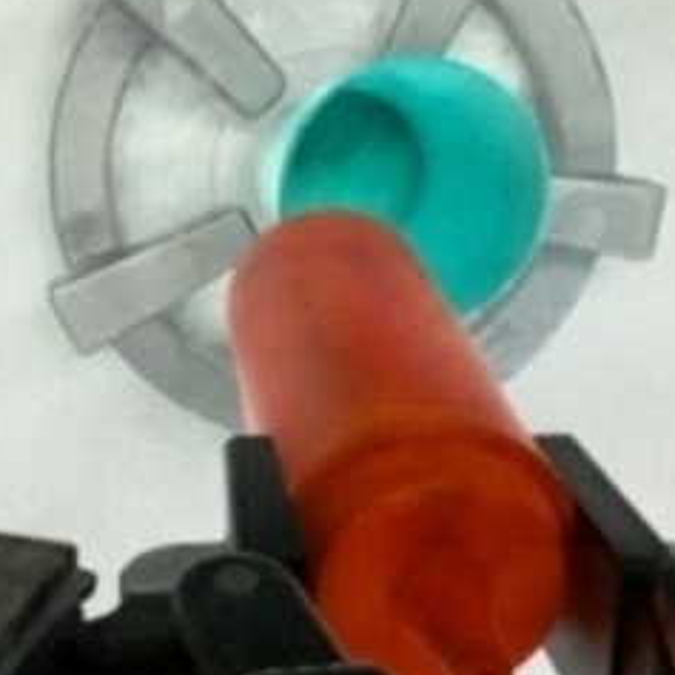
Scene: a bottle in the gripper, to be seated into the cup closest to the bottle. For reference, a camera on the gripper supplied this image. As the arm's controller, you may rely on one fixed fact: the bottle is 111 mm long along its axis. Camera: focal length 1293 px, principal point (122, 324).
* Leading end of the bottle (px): (327, 304)
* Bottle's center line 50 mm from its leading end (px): (374, 416)
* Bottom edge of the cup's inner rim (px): (409, 325)
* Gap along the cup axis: 4 mm
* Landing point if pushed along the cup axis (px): (323, 300)

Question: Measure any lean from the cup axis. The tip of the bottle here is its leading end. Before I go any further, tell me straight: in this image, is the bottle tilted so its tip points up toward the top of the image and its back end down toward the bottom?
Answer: Yes

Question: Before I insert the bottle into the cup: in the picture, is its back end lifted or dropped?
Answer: Dropped

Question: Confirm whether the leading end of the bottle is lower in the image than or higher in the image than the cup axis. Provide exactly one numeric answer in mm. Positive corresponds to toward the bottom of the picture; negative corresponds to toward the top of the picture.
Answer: 19

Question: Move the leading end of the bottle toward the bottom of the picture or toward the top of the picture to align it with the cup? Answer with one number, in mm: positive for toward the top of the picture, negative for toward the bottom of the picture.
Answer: 19

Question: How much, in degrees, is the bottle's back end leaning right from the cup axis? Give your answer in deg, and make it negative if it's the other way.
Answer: -2

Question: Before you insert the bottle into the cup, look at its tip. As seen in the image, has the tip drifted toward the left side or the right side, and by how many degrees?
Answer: The right side, 2 degrees
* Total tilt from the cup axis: 9°
